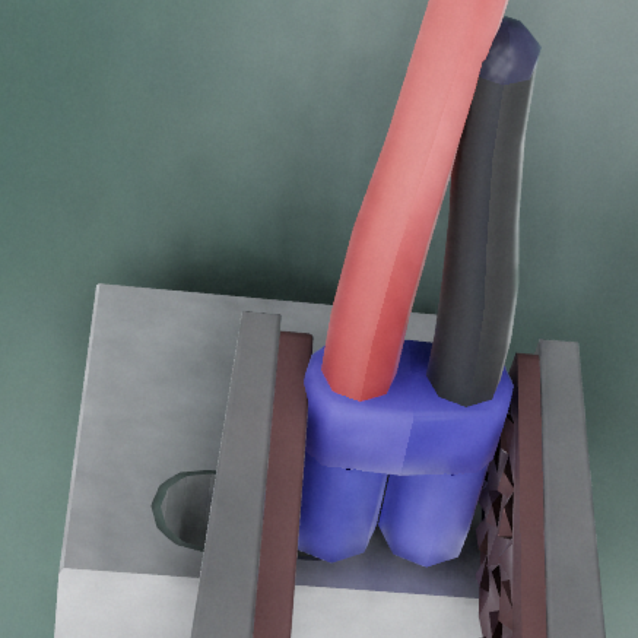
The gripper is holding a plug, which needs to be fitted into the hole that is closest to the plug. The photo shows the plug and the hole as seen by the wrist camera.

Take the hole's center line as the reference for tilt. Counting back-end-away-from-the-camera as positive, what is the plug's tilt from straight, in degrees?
-12 degrees
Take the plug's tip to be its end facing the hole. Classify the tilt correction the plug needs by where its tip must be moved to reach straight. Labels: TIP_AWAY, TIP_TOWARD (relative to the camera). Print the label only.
TIP_TOWARD
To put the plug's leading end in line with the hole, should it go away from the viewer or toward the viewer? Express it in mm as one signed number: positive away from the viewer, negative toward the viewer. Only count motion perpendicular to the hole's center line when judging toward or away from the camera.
0.5
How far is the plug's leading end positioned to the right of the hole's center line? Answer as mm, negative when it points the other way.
11.5
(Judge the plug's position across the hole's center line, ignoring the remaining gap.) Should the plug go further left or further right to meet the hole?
left
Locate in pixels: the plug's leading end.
[376, 529]
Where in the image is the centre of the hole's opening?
[260, 514]
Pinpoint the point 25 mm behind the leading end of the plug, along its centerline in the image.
[412, 370]
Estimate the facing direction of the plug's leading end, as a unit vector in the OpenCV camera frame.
[-0.09, 0.68, 0.73]
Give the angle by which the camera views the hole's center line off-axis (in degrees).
46
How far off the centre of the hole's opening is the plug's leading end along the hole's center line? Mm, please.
1.6 mm
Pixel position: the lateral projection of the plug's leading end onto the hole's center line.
[262, 502]
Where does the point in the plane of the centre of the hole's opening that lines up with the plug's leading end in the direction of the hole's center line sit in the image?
[373, 541]
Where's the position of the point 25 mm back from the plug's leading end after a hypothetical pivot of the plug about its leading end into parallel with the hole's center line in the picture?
[422, 330]
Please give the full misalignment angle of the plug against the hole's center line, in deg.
12
